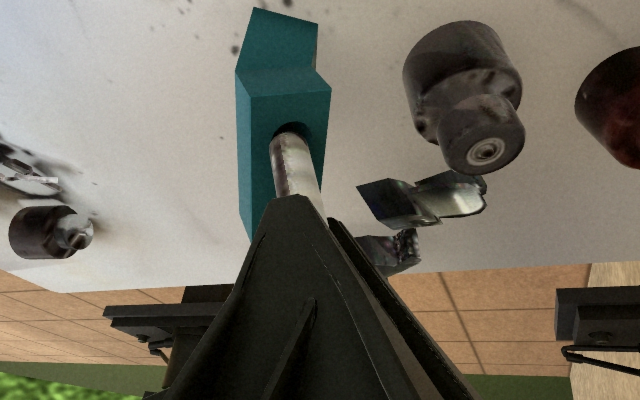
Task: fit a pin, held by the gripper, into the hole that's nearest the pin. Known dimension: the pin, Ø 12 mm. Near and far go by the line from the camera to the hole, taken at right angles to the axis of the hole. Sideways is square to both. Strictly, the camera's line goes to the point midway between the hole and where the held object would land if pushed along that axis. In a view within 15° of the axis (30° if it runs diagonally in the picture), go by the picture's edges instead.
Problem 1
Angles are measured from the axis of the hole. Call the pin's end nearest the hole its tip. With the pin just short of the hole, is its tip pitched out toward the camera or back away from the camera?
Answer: Out toward the camera
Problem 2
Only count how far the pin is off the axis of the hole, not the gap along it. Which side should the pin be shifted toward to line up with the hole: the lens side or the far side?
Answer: the far side
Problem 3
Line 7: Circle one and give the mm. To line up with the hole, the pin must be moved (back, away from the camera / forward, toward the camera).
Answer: Back, away from the camera, 2 mm
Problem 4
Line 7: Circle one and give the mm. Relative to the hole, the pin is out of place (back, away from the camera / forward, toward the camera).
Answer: Forward, toward the camera, 2 mm
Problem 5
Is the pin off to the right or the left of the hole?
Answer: It's off to the left.
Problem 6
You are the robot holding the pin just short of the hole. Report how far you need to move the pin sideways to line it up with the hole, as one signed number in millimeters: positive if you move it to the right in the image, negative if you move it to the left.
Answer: +2 mm
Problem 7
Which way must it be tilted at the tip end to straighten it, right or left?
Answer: left
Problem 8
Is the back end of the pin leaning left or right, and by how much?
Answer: Left, 13°
